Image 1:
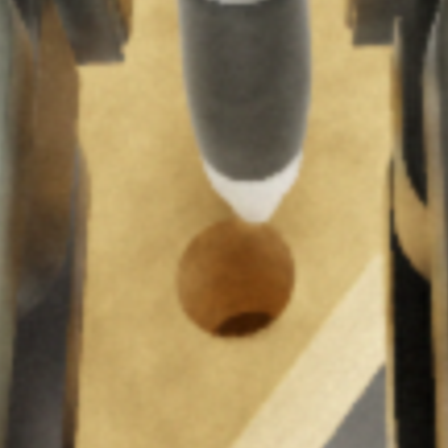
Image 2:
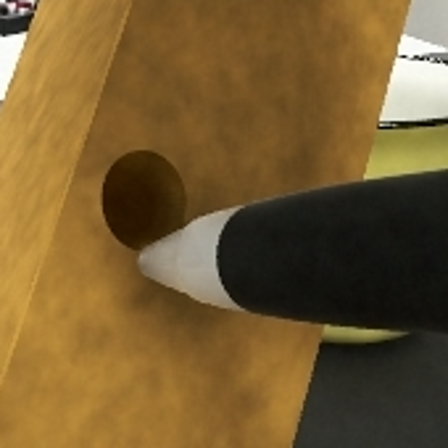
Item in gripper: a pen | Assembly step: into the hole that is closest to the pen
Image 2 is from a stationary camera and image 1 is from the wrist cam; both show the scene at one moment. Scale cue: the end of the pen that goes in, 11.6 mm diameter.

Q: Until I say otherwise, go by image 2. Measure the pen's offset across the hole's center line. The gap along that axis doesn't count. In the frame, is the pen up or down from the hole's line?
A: It's down from the line in the frame.
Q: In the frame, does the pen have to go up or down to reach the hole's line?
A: It has to go up in the frame.
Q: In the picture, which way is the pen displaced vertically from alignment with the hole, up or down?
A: Down
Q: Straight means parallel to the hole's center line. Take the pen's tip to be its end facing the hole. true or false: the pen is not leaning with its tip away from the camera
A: false
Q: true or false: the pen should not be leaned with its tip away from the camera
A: true
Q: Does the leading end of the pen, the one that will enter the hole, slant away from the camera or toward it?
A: away
